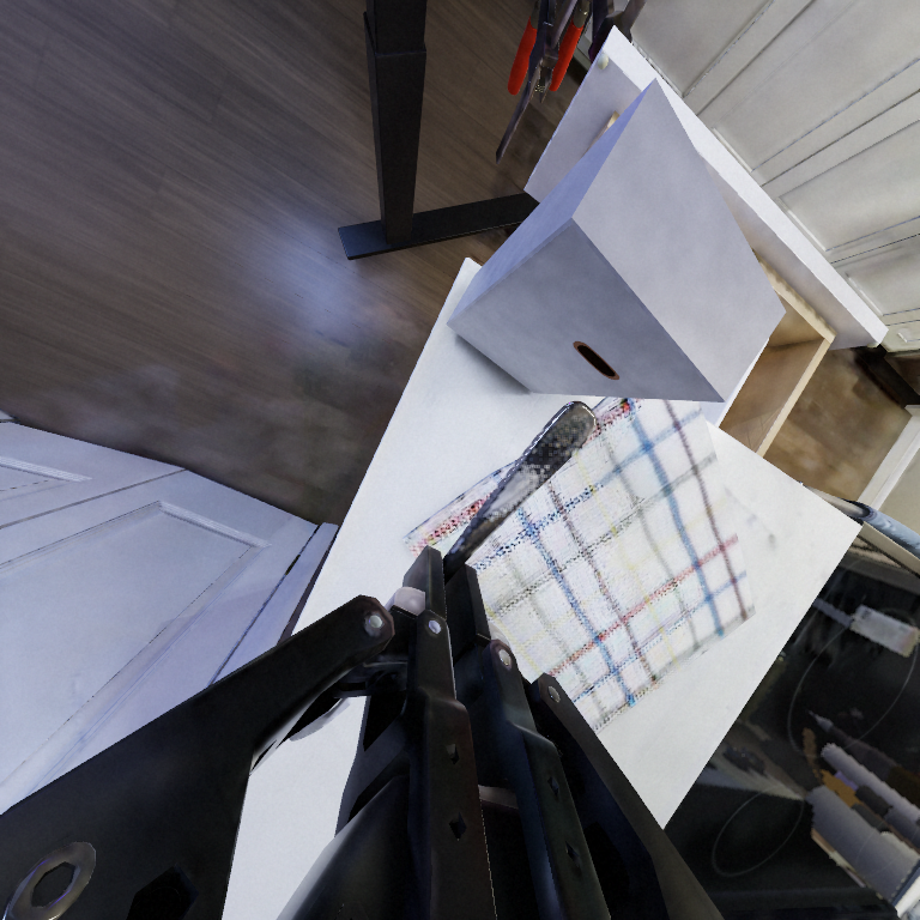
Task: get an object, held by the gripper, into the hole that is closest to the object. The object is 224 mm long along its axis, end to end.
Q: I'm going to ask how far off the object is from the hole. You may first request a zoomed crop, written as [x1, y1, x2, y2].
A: [410, 350, 680, 620]
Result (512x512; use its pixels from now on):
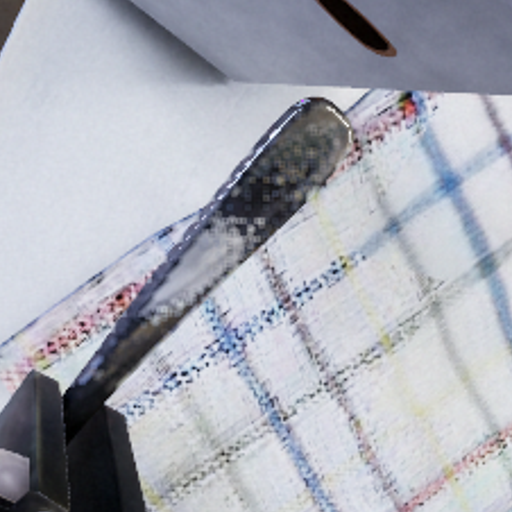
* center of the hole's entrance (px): (353, 22)
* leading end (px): (340, 109)
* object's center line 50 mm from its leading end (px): (182, 284)
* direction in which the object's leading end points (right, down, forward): [0.63, -0.76, -0.18]
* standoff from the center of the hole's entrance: 17.0 mm
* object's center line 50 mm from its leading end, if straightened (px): (212, 310)
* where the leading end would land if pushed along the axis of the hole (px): (385, 38)
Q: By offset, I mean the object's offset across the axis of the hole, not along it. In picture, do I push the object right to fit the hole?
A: No
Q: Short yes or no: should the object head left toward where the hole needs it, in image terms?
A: Yes
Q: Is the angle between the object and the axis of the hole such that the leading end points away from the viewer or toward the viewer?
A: toward
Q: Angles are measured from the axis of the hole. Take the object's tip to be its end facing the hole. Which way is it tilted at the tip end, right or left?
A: right
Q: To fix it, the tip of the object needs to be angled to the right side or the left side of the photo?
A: It needs to be angled to the left side.
